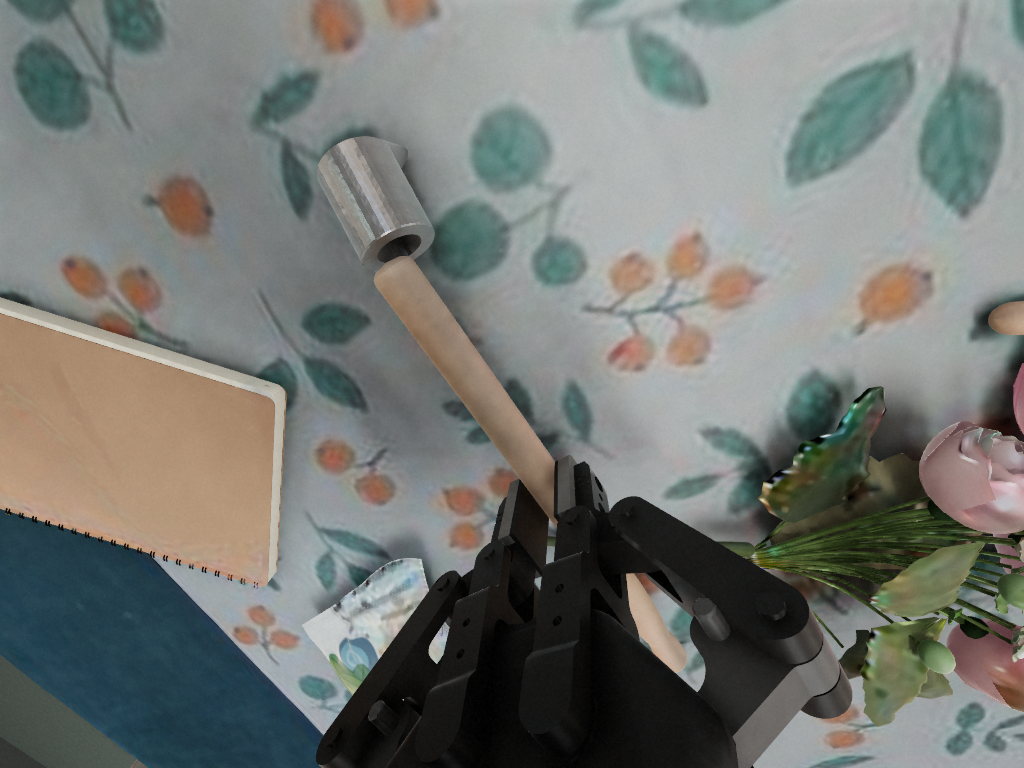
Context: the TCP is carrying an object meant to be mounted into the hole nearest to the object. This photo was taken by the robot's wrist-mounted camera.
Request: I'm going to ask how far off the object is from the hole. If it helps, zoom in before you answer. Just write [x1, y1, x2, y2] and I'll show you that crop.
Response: [320, 210, 490, 380]
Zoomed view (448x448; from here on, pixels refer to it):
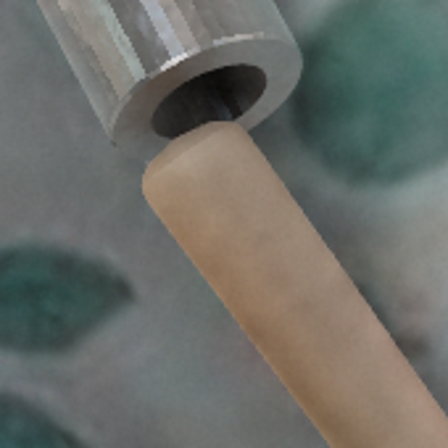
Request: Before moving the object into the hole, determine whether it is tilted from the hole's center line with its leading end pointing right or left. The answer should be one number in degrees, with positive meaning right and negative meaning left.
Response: -8
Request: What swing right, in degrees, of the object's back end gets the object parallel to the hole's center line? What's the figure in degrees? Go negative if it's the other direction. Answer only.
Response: -8
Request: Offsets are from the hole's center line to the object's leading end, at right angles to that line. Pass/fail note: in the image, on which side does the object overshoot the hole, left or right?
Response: Left
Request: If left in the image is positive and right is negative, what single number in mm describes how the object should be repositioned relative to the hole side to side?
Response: -6.1 mm
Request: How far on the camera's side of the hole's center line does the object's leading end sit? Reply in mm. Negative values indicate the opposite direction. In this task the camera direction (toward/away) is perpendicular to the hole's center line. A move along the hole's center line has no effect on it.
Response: 2.0
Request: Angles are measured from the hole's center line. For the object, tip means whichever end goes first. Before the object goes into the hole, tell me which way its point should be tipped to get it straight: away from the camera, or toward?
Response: Away
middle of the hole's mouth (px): (210, 102)
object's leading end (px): (176, 137)
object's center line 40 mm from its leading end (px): (352, 381)
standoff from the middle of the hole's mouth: 3.2 mm
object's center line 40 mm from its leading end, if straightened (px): (317, 402)
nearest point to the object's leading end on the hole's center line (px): (221, 123)
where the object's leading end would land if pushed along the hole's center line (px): (165, 117)
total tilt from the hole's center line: 21°
